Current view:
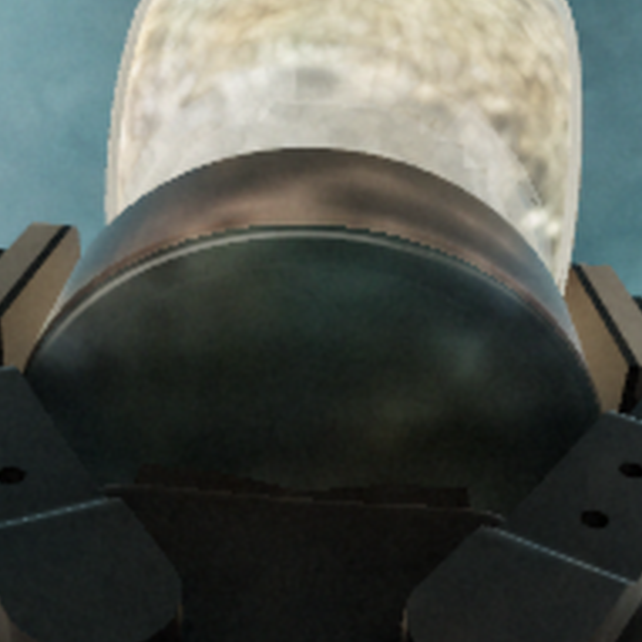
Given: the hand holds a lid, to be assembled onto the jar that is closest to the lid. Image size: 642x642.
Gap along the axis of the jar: 5.7 mm
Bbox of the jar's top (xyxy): [86, 139, 553, 525]
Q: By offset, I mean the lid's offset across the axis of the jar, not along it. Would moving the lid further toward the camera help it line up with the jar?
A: Yes
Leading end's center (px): (311, 395)
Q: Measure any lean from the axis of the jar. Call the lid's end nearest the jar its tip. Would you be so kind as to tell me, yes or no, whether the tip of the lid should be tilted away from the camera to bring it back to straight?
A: No
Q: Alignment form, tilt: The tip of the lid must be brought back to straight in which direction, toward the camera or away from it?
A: The tip must be brought back 4° toward the camera.
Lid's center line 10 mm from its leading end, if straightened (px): (302, 447)
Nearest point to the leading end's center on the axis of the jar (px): (310, 386)
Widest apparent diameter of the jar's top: 472 px
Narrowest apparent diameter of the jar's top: 381 px
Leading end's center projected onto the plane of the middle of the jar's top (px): (316, 368)
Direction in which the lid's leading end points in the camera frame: [0.02, -0.33, 0.94]
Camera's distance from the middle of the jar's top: 12.6 cm
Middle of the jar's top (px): (315, 359)
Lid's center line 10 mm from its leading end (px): (308, 444)
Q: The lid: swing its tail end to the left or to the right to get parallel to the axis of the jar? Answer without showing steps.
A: Left
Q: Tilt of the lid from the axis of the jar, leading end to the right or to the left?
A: Left
